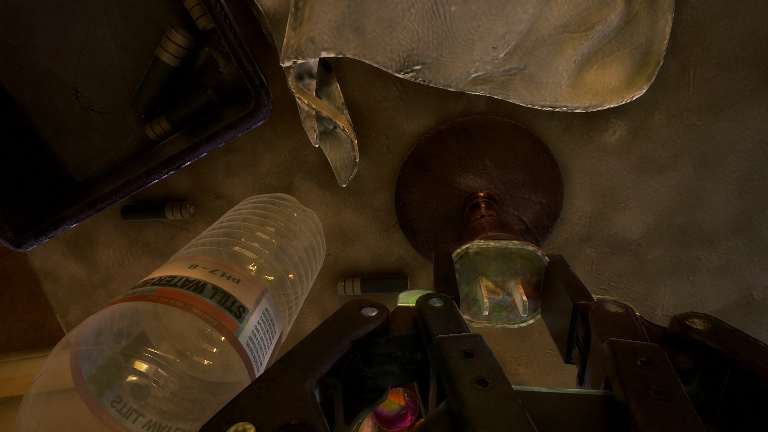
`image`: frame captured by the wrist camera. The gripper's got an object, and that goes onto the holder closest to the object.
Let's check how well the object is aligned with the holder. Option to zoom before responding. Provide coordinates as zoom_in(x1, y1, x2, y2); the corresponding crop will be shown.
zoom_in(430, 190, 610, 370)
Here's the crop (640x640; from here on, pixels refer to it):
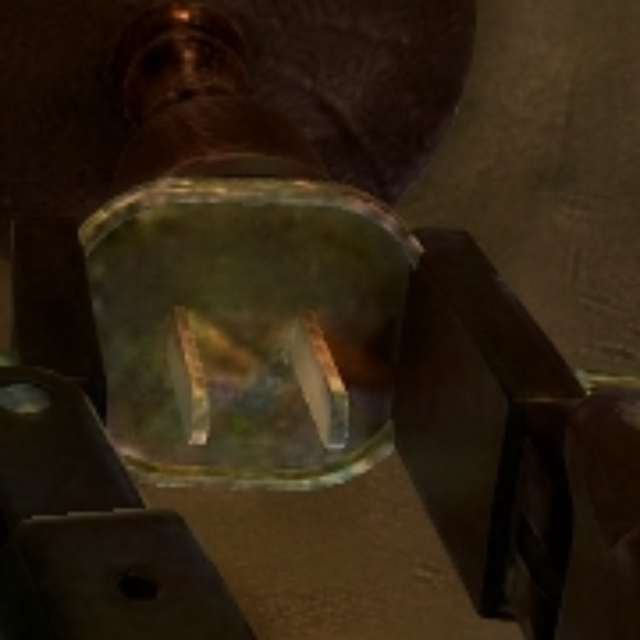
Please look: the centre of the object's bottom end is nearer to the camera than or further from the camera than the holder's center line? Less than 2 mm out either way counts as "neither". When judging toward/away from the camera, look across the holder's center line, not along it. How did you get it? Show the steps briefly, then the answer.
Leading end at (236, 329), holder at (244, 282)
Gap along the axis ≈ 12.4 mm
Pushed straight on, it lands at (221, 275)
Its miss has a component of 12.3 px nearer to the camera
Scale that way ≈ 8.2 px/mm
Offset = 12.3 / 8.2 = 1.5 mm
Final answer: neither
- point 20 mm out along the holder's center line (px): (273, 372)
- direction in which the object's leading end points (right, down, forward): [0.07, -0.34, 0.94]
